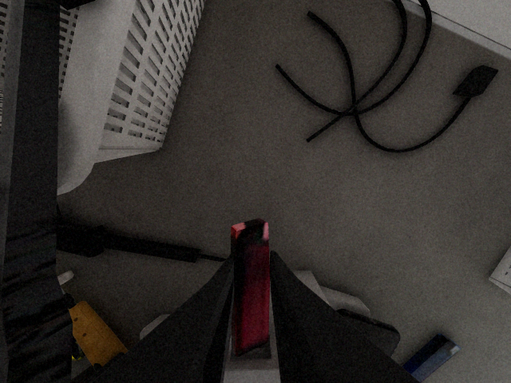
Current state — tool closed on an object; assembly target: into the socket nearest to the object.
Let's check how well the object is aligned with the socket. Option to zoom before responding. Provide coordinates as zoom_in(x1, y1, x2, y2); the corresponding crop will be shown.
zoom_in(170, 190, 350, 370)
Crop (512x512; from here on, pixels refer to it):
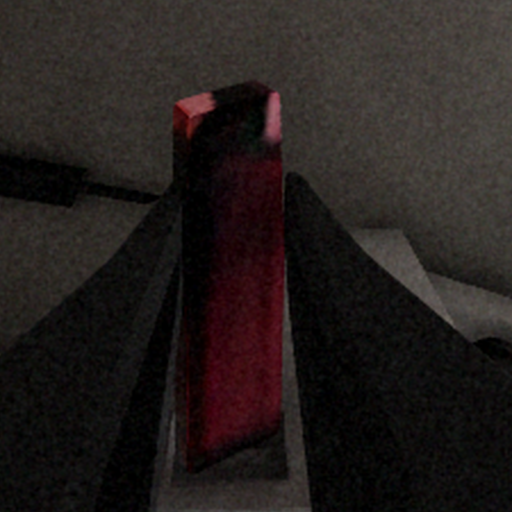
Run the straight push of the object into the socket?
Not yet. Roll the object 25° clockwise, as seen from its back end. Then push it straight in.
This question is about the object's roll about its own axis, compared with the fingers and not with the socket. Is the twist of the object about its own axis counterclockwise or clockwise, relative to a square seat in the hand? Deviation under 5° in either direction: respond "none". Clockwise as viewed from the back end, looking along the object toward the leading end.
counterclockwise
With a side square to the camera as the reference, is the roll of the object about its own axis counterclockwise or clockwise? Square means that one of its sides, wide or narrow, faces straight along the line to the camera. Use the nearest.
counterclockwise
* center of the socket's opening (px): (228, 443)
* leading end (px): (227, 435)
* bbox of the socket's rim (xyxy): [162, 410, 292, 482]
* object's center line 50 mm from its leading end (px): (224, 236)
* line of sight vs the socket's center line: 39°
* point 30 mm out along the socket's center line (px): (225, 330)
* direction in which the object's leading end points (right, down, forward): [0.01, 0.99, 0.14]
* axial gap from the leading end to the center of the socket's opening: 5 mm
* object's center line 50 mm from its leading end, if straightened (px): (222, 236)
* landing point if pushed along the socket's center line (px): (228, 453)
